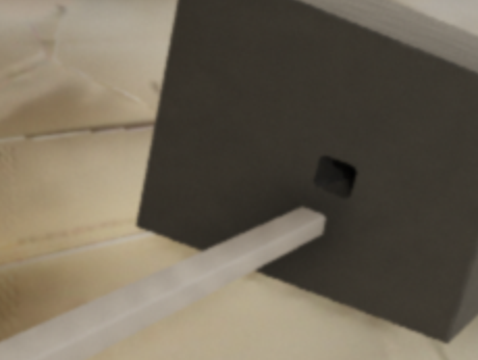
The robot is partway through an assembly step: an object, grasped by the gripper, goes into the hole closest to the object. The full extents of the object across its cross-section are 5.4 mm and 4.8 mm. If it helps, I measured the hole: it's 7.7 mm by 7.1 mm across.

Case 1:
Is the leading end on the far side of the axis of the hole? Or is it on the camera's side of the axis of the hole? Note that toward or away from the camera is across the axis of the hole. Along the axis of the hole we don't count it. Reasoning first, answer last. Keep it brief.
Leading end at (310, 221), hole at (335, 177)
Gap along the axis ≈ 3.1 mm
Pushed straight in, it lands at (321, 217)
Its miss has a component of 30.2 px away from the camera
Scale that way ≈ 4.66 px/mm
Offset = 30.2 / 4.66 = 6.5 mm
Answer: Far side
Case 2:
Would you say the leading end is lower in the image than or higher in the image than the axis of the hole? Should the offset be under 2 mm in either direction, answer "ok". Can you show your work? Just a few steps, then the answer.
Leading end at (310, 221), hole at (335, 177)
Gap along the axis ≈ 3.1 mm
Pushed straight in, it lands at (321, 217)
Its miss has a component of 34.1 px down in the image
Scale that way ≈ 5.13 px/mm
Offset = 34.1 / 5.13 = 6.6 mm
Answer: Lower
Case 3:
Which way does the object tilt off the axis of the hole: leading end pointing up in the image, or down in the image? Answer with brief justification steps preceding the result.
Leading end at (310, 221)
30 mm back along its center line: (176, 287)
If it were straight, that would be at (176, 271)
The difference has a component of 15.0 px down in the image
At about 6.78 px/mm, that's 15.0 / 6.78 = 2.2 mm
Its tail end leans asin(2.2 / 30) = 4° that way, so its leading end points up in the image
Answer: Up
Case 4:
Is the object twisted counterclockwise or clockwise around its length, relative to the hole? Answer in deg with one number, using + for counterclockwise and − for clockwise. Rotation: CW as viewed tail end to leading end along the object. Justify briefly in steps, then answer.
Across its leading end, its midline runs from (297, 216) to (324, 226)
Matched to the hole, that would run from (297, 216) to (324, 226)
So it's rolled about 0°
Answer: 0
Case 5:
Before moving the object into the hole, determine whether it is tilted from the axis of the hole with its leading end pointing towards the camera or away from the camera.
Towards
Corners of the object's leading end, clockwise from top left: (299, 205), (326, 215), (322, 236), (295, 226)
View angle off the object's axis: 41 deg
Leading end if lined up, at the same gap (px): (325, 180)
